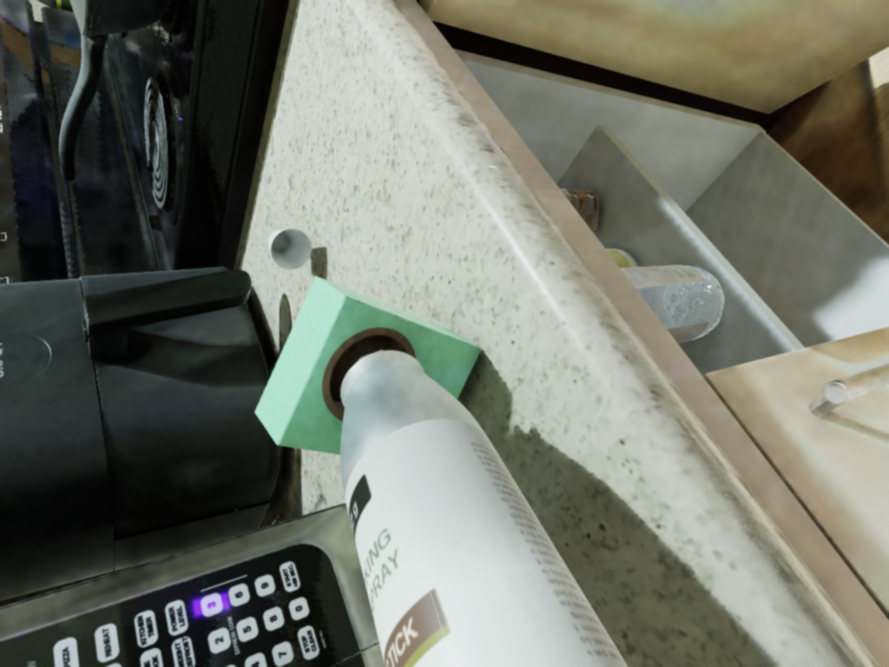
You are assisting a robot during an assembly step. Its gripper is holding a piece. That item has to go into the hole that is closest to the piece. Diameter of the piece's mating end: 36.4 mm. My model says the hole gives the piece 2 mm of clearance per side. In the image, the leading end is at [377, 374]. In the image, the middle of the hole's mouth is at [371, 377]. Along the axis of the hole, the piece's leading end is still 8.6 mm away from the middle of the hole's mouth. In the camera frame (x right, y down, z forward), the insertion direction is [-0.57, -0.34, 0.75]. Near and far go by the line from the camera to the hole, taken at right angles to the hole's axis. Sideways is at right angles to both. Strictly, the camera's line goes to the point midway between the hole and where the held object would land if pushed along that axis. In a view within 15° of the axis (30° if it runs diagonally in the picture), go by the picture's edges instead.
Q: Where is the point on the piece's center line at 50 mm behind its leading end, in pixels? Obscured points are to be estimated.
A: [409, 449]
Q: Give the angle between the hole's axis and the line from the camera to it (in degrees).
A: 37.9°
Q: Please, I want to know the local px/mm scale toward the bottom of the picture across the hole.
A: 2.2
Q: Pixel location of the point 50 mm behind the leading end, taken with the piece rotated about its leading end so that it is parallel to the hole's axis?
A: [442, 429]
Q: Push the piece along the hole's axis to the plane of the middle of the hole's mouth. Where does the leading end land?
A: [368, 367]
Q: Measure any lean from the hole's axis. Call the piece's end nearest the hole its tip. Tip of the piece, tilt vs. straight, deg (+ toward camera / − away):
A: -5.4°
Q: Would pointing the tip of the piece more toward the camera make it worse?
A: No
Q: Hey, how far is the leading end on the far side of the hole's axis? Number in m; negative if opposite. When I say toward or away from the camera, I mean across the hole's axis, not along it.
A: -0.0049
